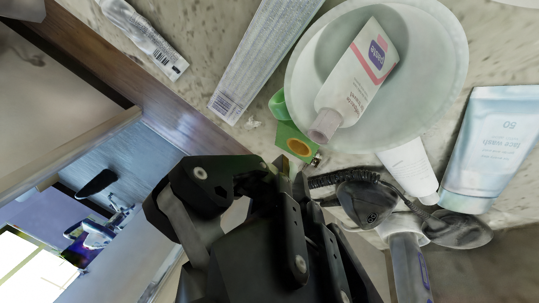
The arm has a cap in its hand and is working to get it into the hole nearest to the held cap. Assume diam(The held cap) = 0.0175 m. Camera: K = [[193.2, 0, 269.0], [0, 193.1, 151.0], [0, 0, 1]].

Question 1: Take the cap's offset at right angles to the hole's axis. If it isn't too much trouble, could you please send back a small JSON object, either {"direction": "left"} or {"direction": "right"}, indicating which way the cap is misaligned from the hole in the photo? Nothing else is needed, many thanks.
{"direction": "right"}
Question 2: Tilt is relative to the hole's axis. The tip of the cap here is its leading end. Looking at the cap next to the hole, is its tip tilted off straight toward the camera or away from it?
Its tip is tilted off away from the camera.
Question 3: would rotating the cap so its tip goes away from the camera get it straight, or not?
no
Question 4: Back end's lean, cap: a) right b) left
a
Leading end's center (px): (288, 168)
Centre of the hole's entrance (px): (298, 147)
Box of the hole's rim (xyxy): [288, 139, 309, 155]
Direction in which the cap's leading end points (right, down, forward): [0.25, -0.53, 0.81]
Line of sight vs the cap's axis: 39°
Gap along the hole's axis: 23 mm
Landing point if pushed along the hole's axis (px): (300, 148)
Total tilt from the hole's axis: 31°
